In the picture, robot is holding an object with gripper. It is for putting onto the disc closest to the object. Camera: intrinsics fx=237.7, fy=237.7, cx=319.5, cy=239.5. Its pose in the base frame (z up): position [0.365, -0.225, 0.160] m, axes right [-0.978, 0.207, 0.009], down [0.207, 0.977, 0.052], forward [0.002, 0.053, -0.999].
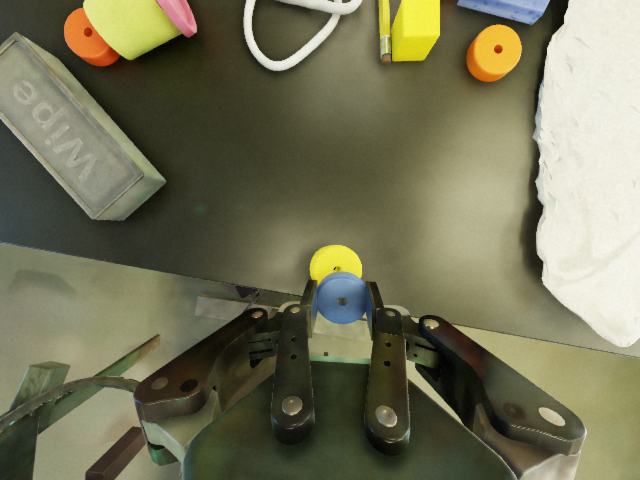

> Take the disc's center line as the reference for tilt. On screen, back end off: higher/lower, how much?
Lower, 11.7°
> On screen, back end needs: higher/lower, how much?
Higher, 11.7°
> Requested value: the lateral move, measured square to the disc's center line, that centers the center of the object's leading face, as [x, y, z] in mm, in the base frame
[-0.7, -16.3, 0.0]
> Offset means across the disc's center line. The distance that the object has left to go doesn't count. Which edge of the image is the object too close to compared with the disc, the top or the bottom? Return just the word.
bottom
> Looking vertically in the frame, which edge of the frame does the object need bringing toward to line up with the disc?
The top edge
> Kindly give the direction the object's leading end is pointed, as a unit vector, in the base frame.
[-0.14, -0.18, -0.97]
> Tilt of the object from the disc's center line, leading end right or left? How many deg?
5.6 deg right
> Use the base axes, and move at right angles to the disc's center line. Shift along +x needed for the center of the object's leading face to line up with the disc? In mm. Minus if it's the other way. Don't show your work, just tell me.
-1
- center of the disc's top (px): (337, 270)
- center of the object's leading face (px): (341, 293)
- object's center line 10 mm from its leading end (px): (341, 300)
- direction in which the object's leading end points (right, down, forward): [0.09, -0.25, 0.96]
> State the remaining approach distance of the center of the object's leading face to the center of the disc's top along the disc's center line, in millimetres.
Unclear from nearly end-on: probably 1 to 19 mm. A look from the side would help.
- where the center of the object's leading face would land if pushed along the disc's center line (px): (341, 292)
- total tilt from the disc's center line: 13.0 deg
